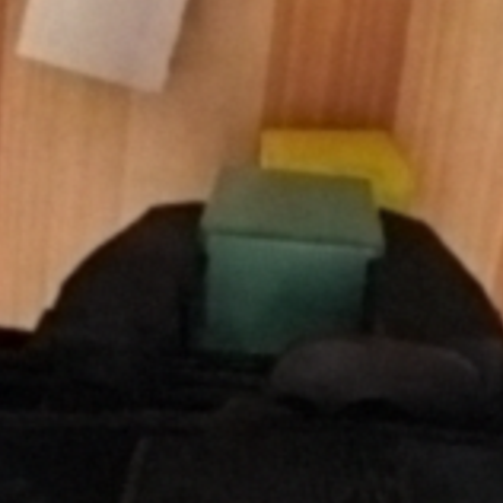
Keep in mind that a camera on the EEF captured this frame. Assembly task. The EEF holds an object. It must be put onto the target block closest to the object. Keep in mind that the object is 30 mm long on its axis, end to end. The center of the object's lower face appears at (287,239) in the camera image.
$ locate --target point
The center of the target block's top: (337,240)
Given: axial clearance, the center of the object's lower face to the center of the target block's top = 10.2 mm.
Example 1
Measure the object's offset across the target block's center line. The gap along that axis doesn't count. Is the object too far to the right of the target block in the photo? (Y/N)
N
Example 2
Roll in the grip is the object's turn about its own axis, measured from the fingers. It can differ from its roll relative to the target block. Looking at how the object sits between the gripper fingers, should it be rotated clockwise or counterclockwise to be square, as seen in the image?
Counterclockwise
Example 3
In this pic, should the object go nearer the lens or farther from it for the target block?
Farther
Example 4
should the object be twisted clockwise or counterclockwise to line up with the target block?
counterclockwise
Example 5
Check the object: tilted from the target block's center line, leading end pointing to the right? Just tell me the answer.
Yes
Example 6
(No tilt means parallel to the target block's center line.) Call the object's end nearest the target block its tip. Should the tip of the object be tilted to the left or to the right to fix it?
The tip should be tilted to the left.
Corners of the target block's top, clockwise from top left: (265,171), (414,172), (403,303), (261,304)
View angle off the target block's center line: 24°
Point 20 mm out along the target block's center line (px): (349,284)
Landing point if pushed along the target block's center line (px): (284,219)
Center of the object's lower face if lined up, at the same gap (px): (343,261)
